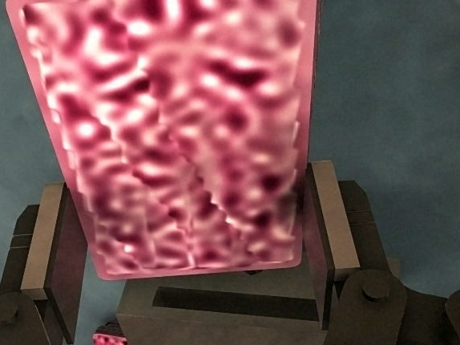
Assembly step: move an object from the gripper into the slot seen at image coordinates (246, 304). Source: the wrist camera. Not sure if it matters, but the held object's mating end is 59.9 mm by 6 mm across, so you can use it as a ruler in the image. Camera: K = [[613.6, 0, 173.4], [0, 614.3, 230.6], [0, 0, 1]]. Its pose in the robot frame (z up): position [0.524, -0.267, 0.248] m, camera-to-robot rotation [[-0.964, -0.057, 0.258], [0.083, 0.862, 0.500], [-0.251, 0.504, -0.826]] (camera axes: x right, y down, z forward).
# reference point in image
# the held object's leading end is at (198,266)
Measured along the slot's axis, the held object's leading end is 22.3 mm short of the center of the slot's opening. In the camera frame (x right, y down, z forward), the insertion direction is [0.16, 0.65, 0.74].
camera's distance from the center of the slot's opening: 20.0 cm
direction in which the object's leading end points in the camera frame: [0.10, 0.66, 0.74]
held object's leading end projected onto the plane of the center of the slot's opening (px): (207,308)
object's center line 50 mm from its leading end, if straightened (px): (170,138)
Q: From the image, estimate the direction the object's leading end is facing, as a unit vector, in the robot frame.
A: [0.05, 0.95, -0.31]
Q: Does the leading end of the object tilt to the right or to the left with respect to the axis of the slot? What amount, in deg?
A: left, 3 deg
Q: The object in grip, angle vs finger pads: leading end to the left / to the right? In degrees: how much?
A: left, 1 deg
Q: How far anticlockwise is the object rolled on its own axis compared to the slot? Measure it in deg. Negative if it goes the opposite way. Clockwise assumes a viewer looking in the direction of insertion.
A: 12
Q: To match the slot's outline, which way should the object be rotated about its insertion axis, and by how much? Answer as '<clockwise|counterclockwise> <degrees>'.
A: clockwise 12
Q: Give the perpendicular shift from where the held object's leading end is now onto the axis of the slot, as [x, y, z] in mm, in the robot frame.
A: [-12.3, -1.0, -2.8]
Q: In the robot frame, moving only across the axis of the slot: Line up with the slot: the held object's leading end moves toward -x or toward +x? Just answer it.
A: -x
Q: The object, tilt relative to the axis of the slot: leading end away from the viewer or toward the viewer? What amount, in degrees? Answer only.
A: 0 deg
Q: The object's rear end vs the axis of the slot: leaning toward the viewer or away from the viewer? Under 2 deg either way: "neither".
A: neither
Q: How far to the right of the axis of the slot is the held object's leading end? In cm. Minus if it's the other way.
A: -1.26
